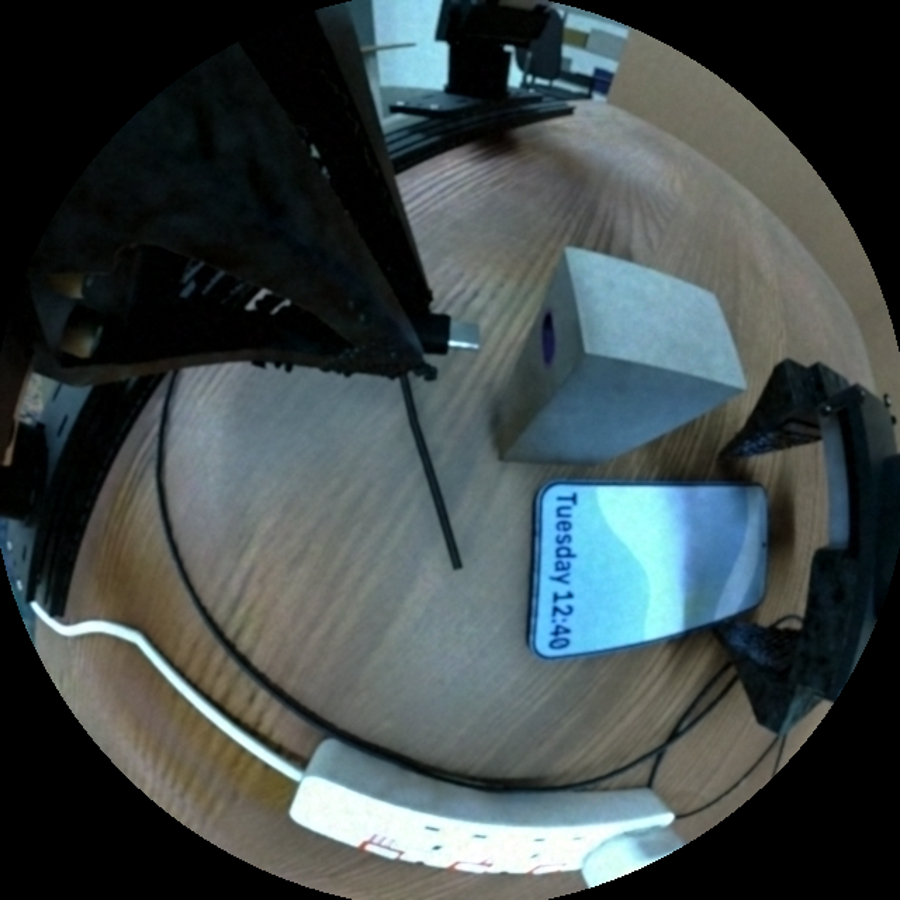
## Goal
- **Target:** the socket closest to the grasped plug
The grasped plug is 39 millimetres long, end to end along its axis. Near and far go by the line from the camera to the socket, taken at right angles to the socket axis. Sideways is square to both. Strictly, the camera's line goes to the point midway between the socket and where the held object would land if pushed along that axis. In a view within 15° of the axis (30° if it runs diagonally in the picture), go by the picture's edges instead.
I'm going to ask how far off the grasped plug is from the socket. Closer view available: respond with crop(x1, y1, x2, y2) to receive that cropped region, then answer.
crop(380, 250, 580, 450)
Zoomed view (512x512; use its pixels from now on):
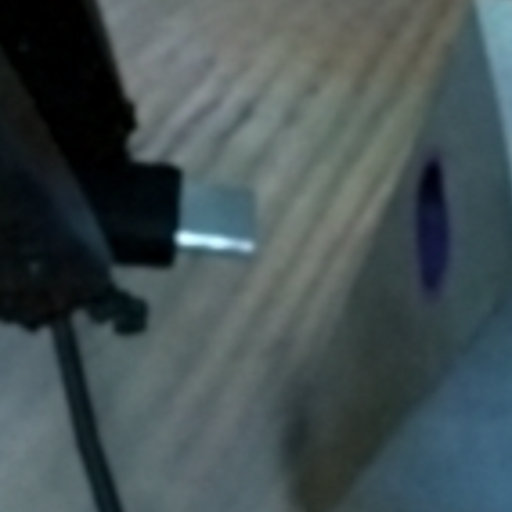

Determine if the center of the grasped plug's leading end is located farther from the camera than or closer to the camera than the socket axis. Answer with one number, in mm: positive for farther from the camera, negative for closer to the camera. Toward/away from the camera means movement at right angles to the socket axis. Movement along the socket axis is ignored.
9.4

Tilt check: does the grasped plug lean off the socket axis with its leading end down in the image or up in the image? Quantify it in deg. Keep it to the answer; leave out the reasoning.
Down, 2 degrees

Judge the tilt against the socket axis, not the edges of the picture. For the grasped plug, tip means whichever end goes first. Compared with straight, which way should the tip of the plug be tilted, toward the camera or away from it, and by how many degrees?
Toward the camera, 3°

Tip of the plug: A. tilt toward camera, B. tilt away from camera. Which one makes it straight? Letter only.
A
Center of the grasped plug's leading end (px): [255, 224]
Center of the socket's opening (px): [431, 224]
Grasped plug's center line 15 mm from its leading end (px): [104, 210]
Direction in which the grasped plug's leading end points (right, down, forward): [0.99, 0.07, 0.08]

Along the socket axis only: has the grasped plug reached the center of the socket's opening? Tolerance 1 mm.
No
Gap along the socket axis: 15.3 mm
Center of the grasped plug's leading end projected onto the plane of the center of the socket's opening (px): [403, 239]
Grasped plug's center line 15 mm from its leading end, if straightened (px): [105, 215]
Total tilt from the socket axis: 4 degrees
